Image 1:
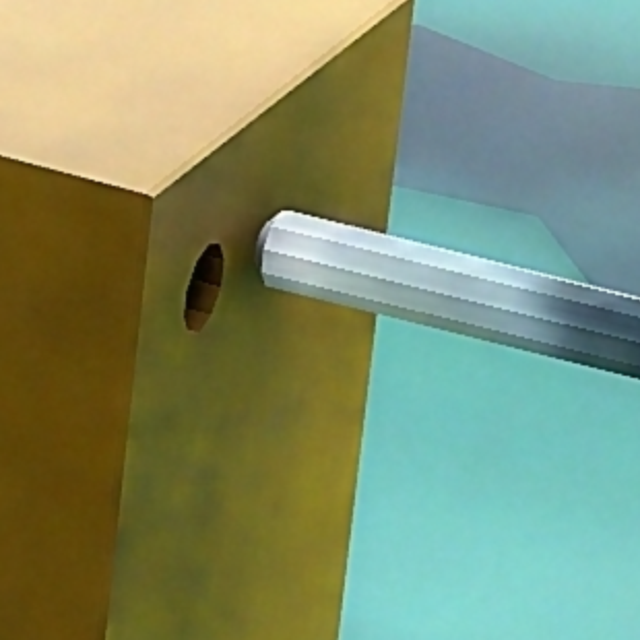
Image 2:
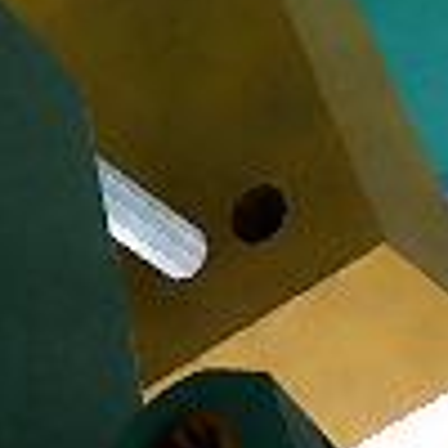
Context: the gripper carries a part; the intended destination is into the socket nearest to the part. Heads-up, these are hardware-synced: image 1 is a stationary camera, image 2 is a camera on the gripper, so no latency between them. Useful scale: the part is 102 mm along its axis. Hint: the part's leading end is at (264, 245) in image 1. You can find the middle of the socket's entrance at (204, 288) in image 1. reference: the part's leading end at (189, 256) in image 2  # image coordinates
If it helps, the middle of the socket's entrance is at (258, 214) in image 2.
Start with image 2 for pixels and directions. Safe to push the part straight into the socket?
Not yet. Move the part 7.6 mm toward the top of the picture and 3.6 mm nearer to the camera. Then push it straight in.
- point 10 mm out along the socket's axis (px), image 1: (338, 324)
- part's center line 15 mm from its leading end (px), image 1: (464, 294)
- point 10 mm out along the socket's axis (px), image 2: (205, 173)
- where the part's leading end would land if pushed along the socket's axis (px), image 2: (193, 259)
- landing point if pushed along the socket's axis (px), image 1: (253, 242)
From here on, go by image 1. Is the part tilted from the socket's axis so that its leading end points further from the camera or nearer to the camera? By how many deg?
0.9° further
